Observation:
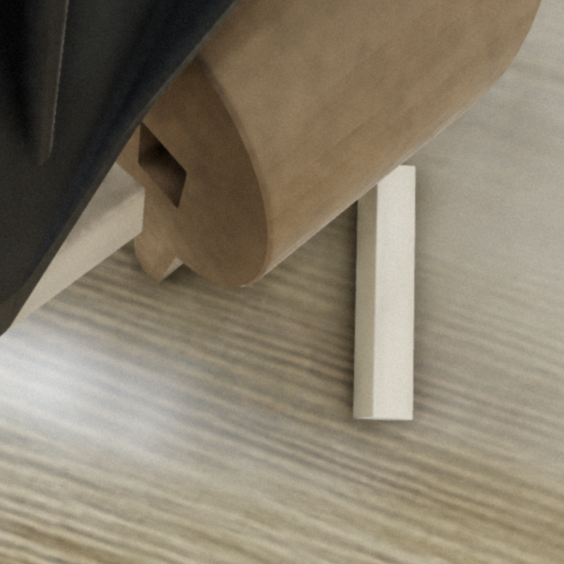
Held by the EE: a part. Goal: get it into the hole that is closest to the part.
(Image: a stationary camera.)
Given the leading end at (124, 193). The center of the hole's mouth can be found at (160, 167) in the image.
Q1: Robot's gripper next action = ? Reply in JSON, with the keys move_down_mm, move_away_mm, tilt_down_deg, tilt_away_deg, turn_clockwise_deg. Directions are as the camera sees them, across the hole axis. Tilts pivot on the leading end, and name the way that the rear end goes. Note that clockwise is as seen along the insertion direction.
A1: {"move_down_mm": 0.4, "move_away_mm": -0.5, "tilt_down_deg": 3, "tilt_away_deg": 10, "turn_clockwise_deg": 11}
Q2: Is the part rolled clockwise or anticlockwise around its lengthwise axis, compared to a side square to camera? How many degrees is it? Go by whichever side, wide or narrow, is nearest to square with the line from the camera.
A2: Anticlockwise, 35°
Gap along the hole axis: 7.6 mm
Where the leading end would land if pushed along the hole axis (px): (158, 166)
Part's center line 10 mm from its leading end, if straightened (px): (79, 229)
